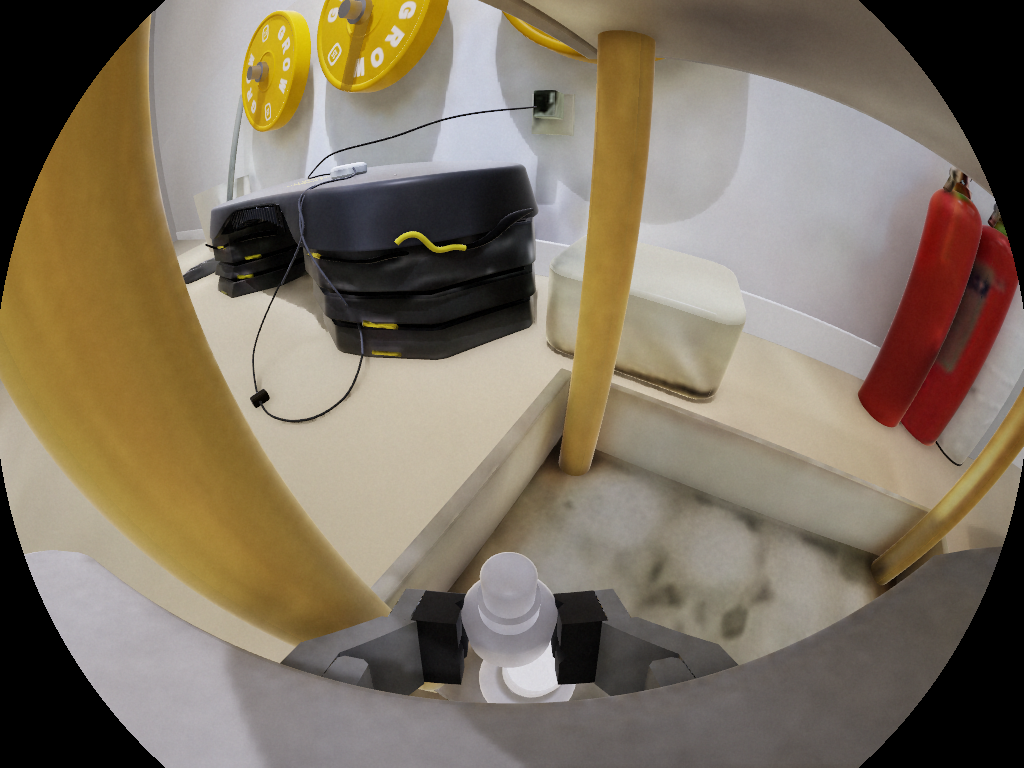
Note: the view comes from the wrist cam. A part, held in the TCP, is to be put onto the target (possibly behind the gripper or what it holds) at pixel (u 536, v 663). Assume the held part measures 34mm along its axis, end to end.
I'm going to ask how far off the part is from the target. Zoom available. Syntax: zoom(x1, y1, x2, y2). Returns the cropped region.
zoom(440, 540, 660, 760)
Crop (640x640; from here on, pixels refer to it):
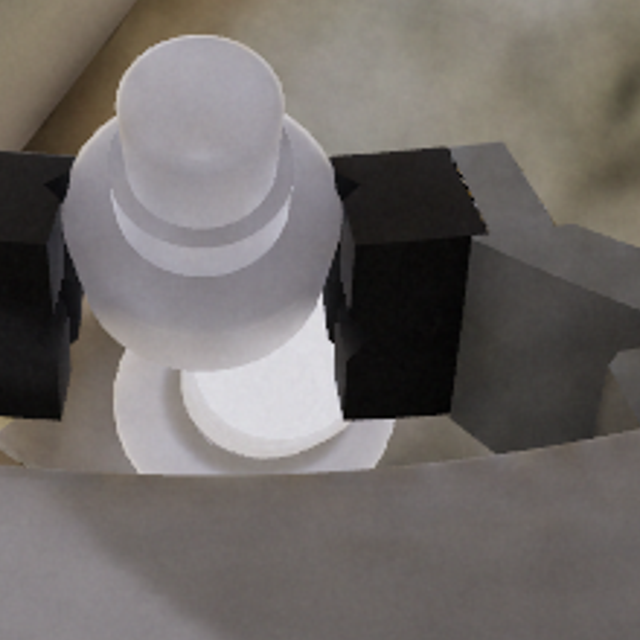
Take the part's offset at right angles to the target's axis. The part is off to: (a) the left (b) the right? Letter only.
a
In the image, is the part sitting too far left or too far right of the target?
Left
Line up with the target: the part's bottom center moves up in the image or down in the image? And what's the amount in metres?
down, 0.0095 m
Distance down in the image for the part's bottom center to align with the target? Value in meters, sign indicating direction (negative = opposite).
0.0095
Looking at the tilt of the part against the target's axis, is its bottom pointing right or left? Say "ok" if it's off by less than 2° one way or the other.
ok
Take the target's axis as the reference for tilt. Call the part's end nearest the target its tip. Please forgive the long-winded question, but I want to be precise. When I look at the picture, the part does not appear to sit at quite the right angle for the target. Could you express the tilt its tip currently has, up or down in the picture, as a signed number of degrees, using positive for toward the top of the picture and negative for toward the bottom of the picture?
-6°
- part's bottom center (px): x=202, y=259
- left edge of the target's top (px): x=186, y=361
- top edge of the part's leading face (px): x=203, y=155
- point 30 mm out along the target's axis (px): x=313, y=312
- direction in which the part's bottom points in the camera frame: [0.00, 0.84, 0.54]
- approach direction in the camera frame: [-0.01, 0.78, 0.63]
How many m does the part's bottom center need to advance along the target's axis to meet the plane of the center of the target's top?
Can't tell exactly from nearly end-on: about 0.0000 to 0.0060 m. A side view would help.
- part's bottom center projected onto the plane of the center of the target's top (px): x=202, y=265
